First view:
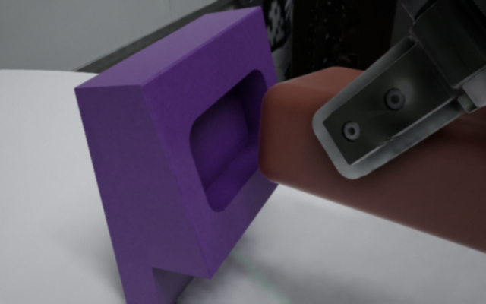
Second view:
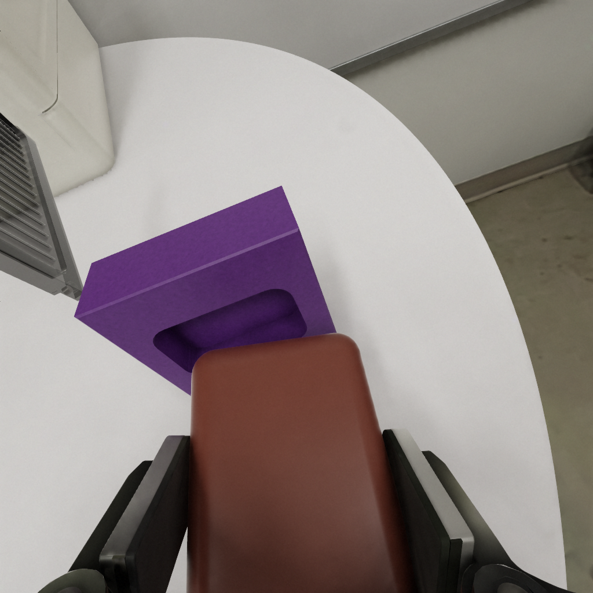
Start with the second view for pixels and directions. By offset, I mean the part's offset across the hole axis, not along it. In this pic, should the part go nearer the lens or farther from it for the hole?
Farther
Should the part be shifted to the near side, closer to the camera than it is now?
No
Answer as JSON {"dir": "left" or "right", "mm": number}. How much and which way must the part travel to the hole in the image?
{"dir": "left", "mm": 14.5}
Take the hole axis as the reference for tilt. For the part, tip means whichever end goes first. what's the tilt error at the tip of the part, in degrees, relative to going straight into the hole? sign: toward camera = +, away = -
+12°
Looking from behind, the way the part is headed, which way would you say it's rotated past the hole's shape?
Clockwise.
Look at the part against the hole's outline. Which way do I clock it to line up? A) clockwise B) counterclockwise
B
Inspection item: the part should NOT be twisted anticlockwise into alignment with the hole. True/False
False
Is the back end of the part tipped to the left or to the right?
left
